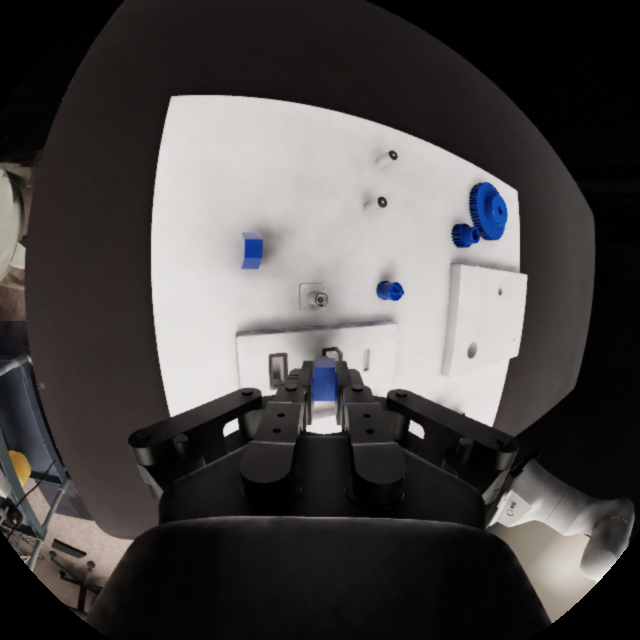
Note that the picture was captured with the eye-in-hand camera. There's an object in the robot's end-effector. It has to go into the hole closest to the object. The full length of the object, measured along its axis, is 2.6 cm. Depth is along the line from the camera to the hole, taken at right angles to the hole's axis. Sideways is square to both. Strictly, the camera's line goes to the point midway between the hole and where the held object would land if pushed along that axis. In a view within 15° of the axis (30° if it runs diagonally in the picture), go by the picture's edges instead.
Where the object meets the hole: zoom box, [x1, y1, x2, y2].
[280, 320, 380, 420]
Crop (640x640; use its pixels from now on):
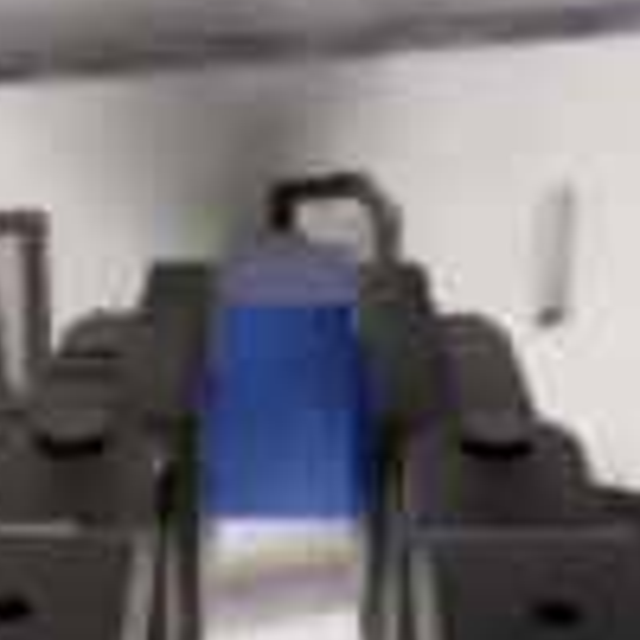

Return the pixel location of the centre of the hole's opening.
(336, 283)

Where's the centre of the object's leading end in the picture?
(287, 307)

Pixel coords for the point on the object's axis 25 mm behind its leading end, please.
(285, 409)

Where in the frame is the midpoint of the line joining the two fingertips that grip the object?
(285, 390)

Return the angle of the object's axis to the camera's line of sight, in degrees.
21°

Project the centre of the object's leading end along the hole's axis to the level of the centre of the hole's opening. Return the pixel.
(268, 290)

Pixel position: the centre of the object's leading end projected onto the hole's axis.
(357, 299)

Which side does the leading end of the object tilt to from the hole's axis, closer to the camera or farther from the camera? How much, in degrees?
farther, 17°

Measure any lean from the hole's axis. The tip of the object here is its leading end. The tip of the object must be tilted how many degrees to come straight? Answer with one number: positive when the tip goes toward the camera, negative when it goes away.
+17°

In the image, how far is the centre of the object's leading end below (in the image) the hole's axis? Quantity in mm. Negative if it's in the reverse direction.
5.1

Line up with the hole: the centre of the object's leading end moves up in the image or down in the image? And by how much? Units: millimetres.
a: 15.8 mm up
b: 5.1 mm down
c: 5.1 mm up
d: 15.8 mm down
c

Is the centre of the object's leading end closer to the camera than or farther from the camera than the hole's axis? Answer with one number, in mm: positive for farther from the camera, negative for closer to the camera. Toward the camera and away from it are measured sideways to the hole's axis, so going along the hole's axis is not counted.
-5.8

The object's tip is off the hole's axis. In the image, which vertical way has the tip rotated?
Up

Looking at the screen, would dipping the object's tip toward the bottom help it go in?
Yes
